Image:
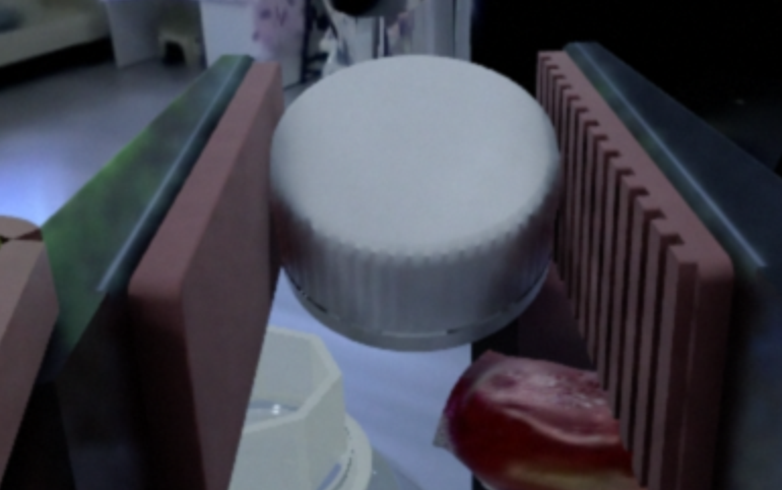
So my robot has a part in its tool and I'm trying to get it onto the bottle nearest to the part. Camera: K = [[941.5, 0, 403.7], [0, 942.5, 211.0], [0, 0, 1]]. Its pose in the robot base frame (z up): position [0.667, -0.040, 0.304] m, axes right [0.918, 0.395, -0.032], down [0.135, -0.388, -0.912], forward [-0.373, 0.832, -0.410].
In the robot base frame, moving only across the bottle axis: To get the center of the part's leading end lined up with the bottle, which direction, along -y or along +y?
-y
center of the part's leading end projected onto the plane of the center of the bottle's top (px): [419, 379]
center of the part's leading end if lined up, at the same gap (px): [222, 237]
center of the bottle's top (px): [239, 375]
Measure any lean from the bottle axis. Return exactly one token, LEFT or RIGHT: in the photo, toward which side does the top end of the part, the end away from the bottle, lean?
LEFT
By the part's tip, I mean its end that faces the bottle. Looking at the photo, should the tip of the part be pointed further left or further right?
It should be pointed further left.
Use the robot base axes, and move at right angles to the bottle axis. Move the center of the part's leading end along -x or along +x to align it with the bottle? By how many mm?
21.0 mm -x
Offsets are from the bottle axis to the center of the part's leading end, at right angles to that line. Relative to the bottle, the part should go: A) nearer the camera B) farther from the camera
B
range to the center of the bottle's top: 11.9 cm
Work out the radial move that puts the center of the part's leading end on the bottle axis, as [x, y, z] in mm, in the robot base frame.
[-21.0, -7.0, 0.0]
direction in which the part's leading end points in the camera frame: [0.02, 0.67, 0.74]
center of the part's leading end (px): [415, 239]
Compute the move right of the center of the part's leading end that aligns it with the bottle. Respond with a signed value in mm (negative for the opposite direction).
-21.7
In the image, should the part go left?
Yes
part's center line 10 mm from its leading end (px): [414, 176]
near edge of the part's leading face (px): [436, 351]
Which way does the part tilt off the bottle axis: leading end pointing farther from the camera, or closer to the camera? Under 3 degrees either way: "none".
farther
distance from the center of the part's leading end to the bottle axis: 22.1 mm
